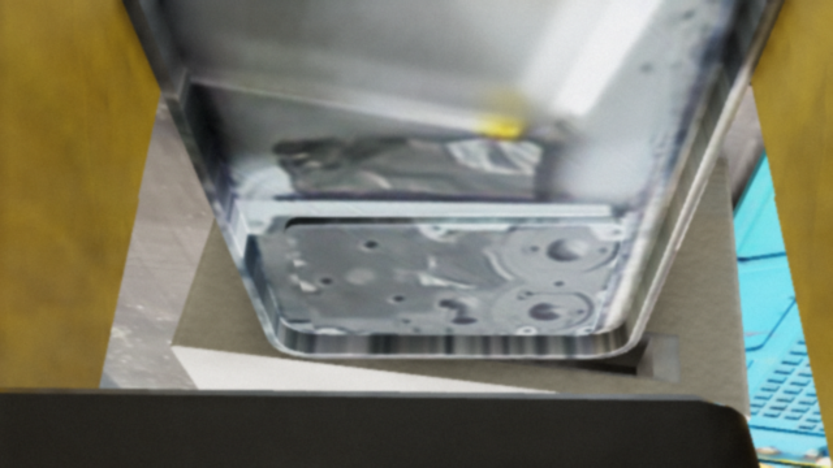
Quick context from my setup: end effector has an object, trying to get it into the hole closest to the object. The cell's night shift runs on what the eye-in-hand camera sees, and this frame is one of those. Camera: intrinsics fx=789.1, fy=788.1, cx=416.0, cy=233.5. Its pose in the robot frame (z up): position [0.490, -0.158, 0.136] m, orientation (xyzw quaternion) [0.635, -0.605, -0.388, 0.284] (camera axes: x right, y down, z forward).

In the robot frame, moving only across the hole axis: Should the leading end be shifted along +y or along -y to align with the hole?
-y
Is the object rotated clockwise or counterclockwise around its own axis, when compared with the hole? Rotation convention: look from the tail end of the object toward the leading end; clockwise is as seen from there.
counterclockwise
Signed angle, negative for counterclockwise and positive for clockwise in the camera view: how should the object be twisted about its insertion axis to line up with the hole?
7°
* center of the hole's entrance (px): [469, 334]
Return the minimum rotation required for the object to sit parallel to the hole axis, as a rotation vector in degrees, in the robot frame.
[0, -1, 0]
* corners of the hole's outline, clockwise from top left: [298, 295], [652, 334], [653, 377], [288, 334]
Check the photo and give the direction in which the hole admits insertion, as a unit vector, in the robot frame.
[-1.00, 0.00, 0.00]
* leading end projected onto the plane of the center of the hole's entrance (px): [450, 346]
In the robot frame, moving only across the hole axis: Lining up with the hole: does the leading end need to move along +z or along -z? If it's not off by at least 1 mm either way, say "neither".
-z
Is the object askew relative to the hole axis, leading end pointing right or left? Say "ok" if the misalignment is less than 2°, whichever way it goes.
ok
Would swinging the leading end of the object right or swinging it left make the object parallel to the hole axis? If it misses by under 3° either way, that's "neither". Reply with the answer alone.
neither
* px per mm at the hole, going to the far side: 4.1
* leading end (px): [450, 344]
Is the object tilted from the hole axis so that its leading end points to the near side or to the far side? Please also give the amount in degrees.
near side, 1°
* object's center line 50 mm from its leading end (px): [450, 211]
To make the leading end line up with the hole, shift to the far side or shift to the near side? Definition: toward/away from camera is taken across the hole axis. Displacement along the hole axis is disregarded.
far side
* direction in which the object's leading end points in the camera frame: [0.04, 0.56, 0.83]
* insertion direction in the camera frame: [0.03, 0.55, 0.84]
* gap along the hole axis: 1.2 mm
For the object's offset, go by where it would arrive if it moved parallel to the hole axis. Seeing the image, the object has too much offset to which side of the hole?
The left
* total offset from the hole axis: 5.0 mm
